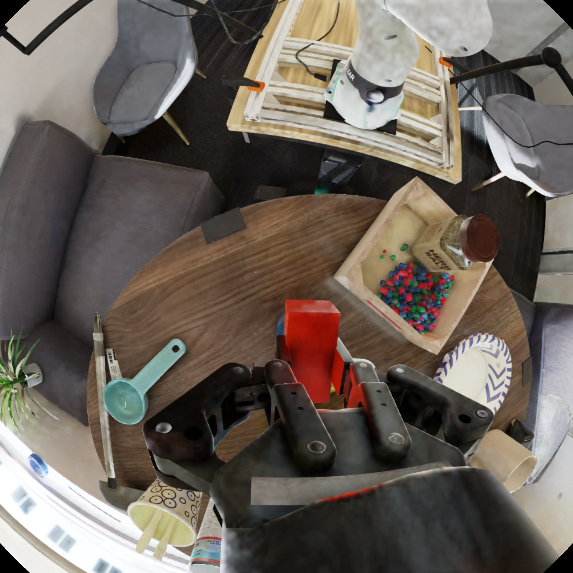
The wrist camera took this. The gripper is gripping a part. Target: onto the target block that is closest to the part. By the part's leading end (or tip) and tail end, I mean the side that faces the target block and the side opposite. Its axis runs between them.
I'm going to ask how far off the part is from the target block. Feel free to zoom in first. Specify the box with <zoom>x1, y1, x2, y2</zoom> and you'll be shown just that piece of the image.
<zoom>230, 280, 380, 430</zoom>
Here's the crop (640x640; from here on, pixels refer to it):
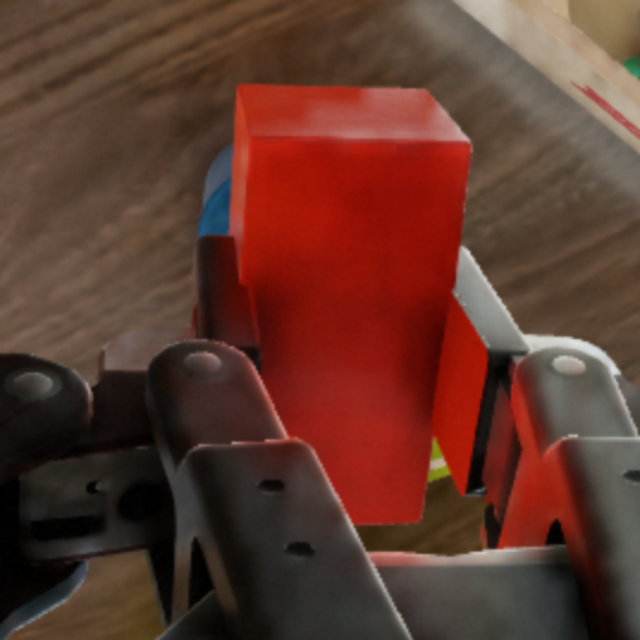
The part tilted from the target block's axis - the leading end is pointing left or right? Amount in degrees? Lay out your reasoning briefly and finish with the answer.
Leading end at (318, 266)
20 mm back along its center line: (337, 320)
If it were straight, that would be at (328, 299)
The difference has a component of 9.4 px right
At about 6.97 px/mm, that's 9.4 / 6.97 = 1.3 mm
Its tail end leans asin(1.3 / 20) = 4° that way, so its leading end points left
=> left, 4°
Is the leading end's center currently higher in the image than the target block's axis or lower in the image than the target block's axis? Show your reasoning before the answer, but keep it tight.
Leading end at (318, 266), target block at (266, 236)
Gap along the axis ≈ 61.1 mm
Pushed straight on, it lands at (297, 197)
Its miss has a component of 38.3 px toward the top of the picture
Scale that way ≈ 4.58 px/mm
Offset = 38.3 / 4.58 = 8.4 mm
=> higher
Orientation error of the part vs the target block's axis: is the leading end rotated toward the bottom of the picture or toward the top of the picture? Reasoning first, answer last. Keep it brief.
Leading end at (318, 266)
20 mm back along its center line: (337, 320)
If it were straight, that would be at (328, 299)
The difference has a component of 22.0 px toward the bottom of the picture
At about 6.66 px/mm, that's 22.0 / 6.66 = 3.3 mm
Its tail end leans asin(3.3 / 20) = 9° that way, so its leading end points toward the top of the picture
=> up
